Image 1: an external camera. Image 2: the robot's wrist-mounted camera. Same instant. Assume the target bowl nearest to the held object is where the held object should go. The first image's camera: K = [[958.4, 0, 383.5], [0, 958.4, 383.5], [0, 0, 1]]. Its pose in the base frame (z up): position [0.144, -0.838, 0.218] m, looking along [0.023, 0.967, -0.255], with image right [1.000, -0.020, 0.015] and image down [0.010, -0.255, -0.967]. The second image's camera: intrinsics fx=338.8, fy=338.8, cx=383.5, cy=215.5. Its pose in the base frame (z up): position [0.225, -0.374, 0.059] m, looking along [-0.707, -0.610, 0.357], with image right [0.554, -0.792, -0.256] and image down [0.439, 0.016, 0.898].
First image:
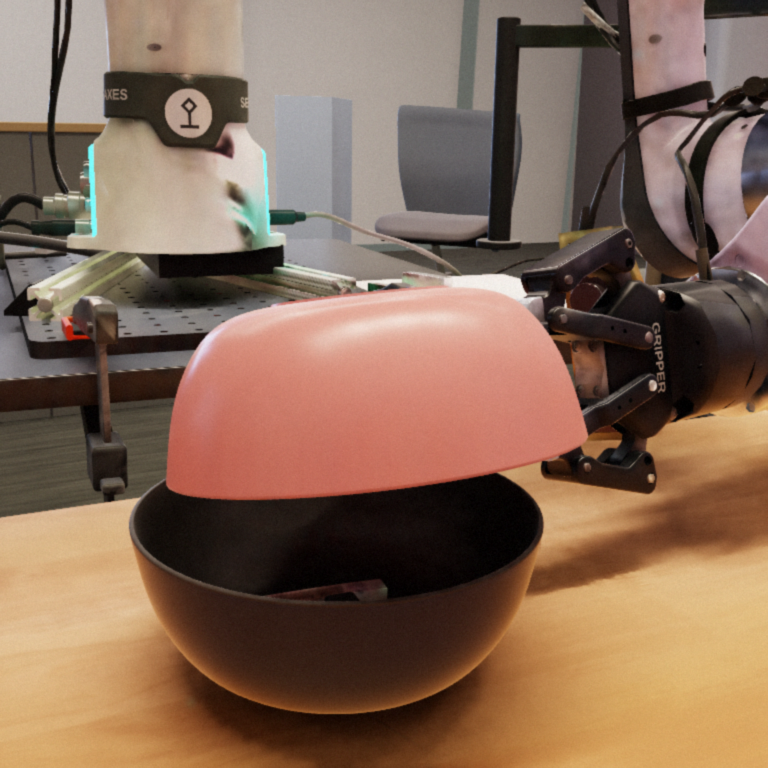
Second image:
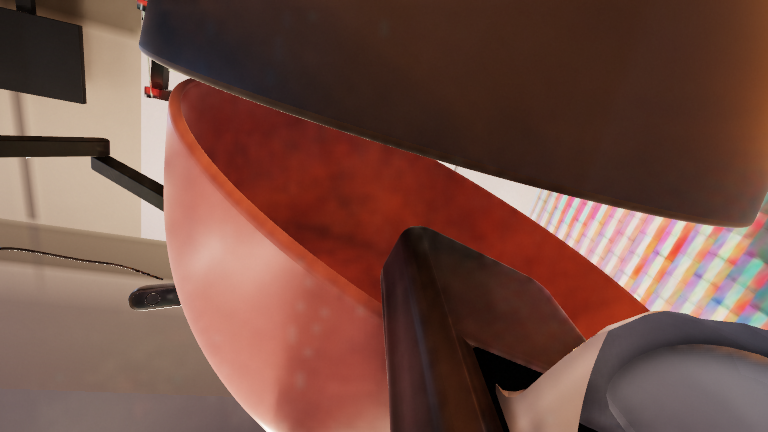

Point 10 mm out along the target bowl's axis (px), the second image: [426, 145]
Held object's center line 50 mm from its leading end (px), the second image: [382, 302]
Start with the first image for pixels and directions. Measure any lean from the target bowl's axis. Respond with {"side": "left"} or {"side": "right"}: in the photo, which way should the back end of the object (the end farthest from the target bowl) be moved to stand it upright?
{"side": "right"}
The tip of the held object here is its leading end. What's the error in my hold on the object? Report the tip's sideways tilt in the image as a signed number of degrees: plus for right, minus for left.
7°
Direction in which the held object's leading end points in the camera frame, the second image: [0.47, -0.82, -0.32]
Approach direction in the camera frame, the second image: [0.26, -0.90, -0.36]
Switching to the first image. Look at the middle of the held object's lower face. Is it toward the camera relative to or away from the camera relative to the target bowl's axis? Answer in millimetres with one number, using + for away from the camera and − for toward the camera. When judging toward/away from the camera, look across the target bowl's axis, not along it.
-2
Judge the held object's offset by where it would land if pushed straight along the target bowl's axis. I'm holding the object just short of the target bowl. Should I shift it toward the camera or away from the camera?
I should shift it away from the camera.
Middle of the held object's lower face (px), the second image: [448, 196]
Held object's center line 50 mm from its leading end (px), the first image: [364, 334]
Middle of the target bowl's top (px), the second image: [434, 118]
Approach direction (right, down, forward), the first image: [-0.02, 0.97, 0.25]
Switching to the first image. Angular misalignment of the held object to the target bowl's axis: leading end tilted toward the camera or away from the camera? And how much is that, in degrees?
Toward, 11°
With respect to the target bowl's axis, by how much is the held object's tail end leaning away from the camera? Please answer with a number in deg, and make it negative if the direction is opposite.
11
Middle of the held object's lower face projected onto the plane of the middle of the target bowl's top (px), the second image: [471, 130]
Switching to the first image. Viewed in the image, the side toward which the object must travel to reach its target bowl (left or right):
Left
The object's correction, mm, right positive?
-16 mm
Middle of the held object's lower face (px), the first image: [377, 455]
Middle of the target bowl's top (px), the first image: [338, 506]
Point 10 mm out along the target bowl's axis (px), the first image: [338, 484]
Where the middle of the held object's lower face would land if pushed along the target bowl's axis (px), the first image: [376, 509]
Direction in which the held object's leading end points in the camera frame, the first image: [0.11, 0.99, 0.06]
